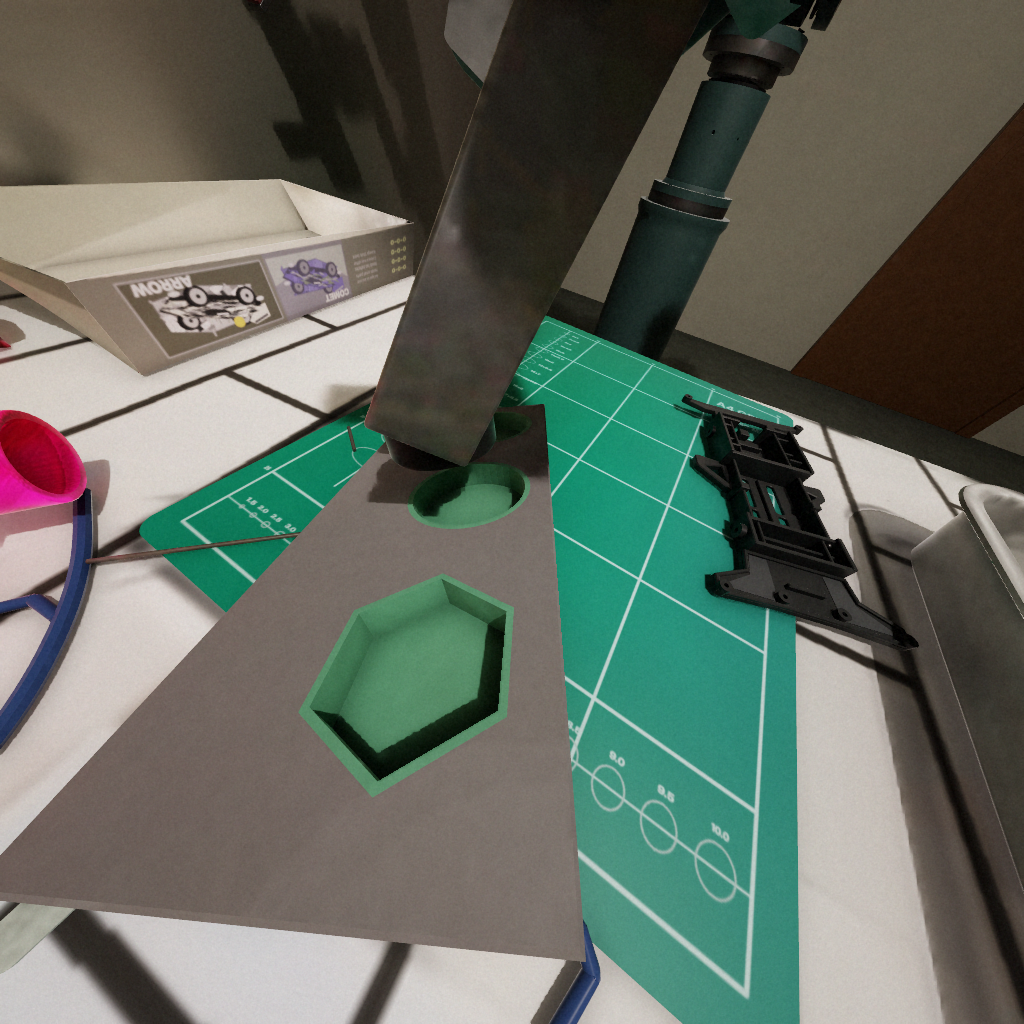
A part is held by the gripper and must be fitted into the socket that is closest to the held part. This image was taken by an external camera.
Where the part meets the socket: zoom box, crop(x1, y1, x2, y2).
crop(350, 370, 570, 590)
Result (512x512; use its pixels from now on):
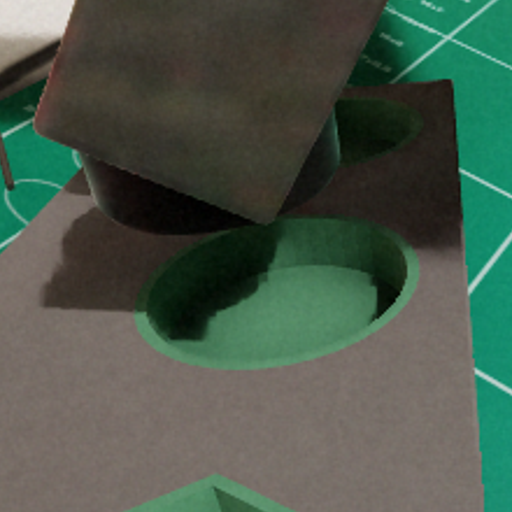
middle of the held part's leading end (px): (221, 180)
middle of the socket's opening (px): (277, 279)
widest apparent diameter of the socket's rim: 264 px
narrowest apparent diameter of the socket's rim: 134 px
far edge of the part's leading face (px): (214, 141)
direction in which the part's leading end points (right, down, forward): [0.10, 0.82, 0.57]
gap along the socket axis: 12 mm
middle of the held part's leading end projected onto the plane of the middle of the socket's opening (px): (247, 284)
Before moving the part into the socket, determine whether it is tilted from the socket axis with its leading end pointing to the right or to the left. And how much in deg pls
0°
